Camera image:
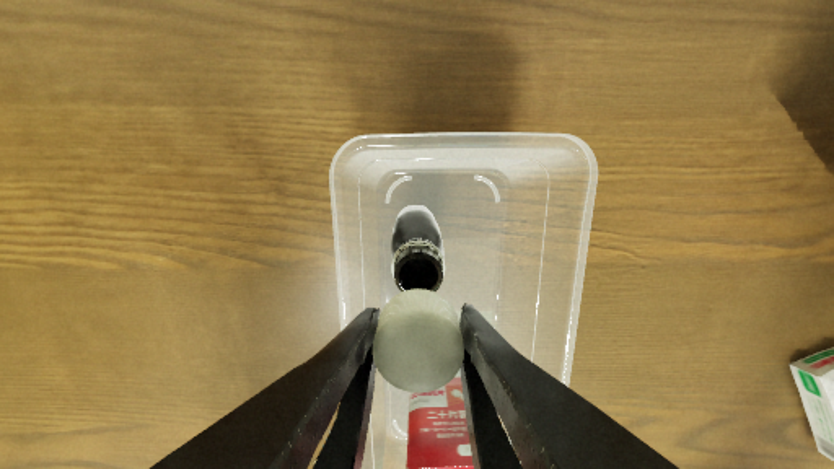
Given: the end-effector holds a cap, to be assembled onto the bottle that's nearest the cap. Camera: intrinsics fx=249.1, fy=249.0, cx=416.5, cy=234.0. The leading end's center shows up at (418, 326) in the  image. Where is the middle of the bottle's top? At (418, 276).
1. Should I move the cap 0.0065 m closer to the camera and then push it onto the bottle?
Yes. It's already straight, so go ahead.
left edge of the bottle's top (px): (393, 276)
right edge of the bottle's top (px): (443, 275)
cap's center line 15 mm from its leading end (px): (418, 353)
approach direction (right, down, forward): [0.00, -0.21, 0.98]
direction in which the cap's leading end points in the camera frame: [0.01, -0.19, 0.98]
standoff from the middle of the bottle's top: 0.0330 m
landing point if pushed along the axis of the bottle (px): (417, 288)
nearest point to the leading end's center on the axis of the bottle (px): (419, 310)
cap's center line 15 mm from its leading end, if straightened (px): (419, 354)
